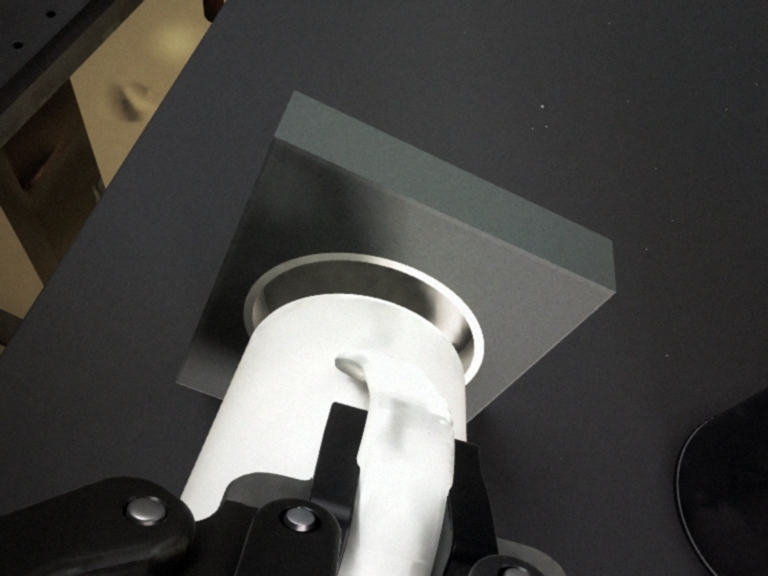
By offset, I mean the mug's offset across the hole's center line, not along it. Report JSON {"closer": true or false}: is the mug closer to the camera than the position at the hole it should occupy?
{"closer": false}
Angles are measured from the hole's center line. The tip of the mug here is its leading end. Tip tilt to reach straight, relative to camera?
4° toward the camera.
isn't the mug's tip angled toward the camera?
no
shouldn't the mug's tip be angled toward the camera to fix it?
yes
